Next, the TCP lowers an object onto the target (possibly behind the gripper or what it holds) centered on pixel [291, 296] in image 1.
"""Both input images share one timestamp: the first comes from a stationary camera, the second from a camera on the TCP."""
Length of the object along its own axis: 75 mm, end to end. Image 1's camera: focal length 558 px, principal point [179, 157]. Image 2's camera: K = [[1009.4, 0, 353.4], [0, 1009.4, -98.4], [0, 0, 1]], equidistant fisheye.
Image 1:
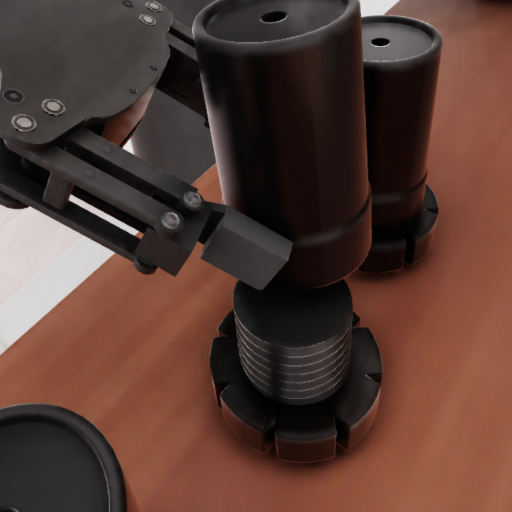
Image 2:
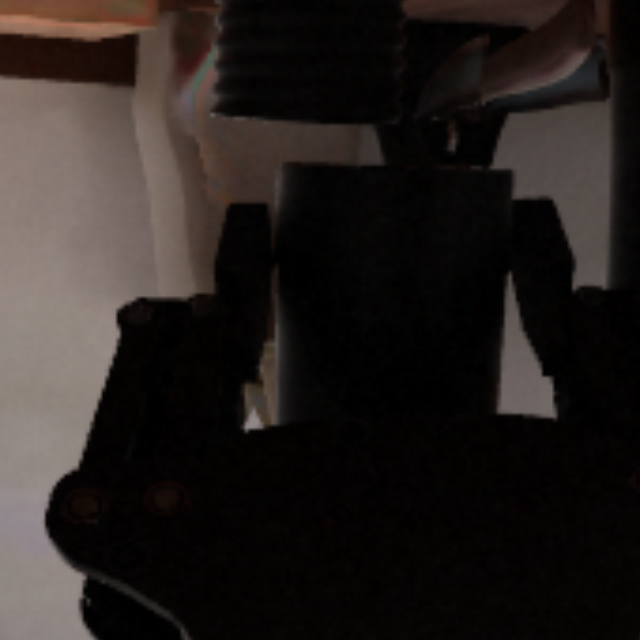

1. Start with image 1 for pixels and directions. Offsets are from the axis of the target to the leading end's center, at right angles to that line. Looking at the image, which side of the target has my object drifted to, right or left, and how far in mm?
Right, 2.8 mm
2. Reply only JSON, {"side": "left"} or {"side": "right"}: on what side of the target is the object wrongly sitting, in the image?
{"side": "right"}
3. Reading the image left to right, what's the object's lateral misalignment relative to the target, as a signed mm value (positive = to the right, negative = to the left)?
+2.8 mm
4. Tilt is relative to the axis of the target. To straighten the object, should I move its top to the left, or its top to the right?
Top to the right
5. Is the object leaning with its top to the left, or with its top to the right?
Top to the left
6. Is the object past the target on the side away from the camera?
Yes
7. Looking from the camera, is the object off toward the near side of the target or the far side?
Far side
